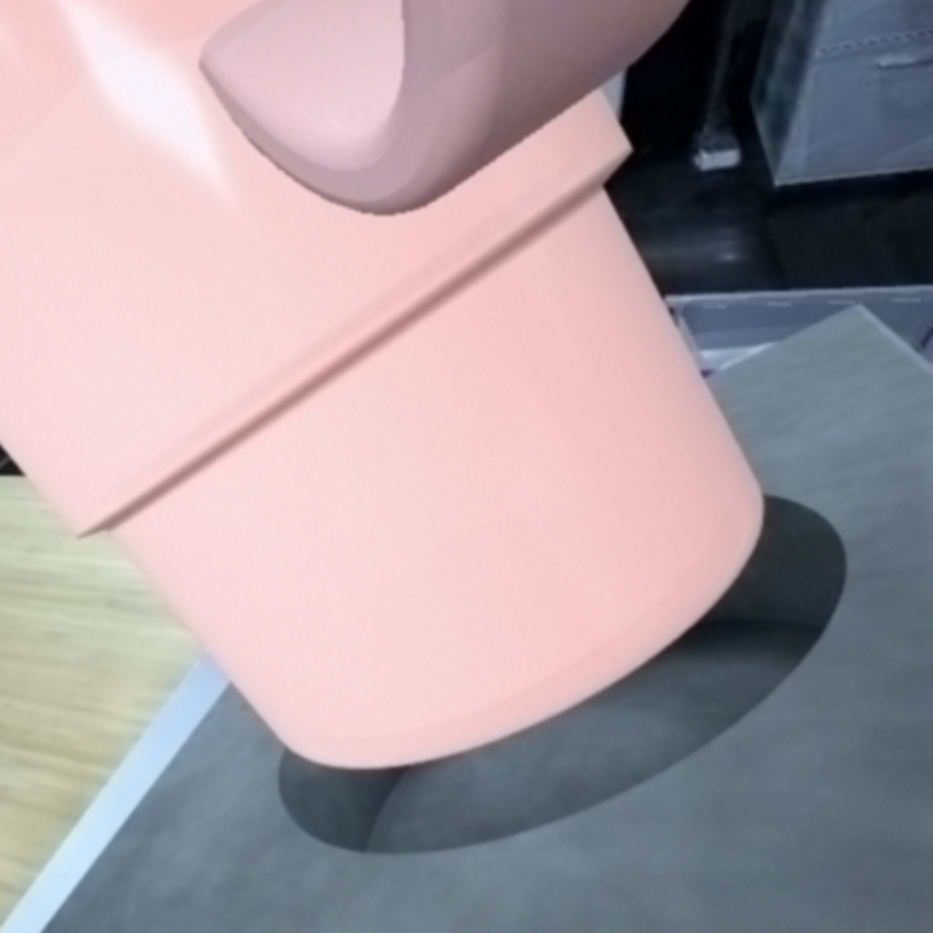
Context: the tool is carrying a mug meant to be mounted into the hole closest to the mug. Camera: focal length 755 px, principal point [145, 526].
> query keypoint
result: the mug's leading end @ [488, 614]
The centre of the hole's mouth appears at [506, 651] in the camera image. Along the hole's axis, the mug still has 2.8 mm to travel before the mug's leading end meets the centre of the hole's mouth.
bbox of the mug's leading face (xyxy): [285, 476, 773, 779]
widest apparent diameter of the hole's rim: 617 px
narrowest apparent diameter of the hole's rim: 265 px
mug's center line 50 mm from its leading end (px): [193, 182]
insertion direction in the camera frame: [0.58, 0.81, 0.04]
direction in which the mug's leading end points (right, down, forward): [0.58, 0.82, 0.05]
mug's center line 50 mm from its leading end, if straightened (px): [189, 186]
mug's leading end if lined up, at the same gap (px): [489, 626]
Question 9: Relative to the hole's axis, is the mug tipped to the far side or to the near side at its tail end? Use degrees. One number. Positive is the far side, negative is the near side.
0
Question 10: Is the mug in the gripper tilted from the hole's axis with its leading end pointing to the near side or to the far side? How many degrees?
0°
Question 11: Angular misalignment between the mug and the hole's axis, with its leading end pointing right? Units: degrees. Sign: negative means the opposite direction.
-1
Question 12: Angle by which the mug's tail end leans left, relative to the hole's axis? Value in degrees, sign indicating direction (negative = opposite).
-1
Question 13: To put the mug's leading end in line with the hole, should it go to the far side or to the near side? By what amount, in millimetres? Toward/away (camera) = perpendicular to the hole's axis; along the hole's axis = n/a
near side, 3 mm
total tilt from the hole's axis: 1°
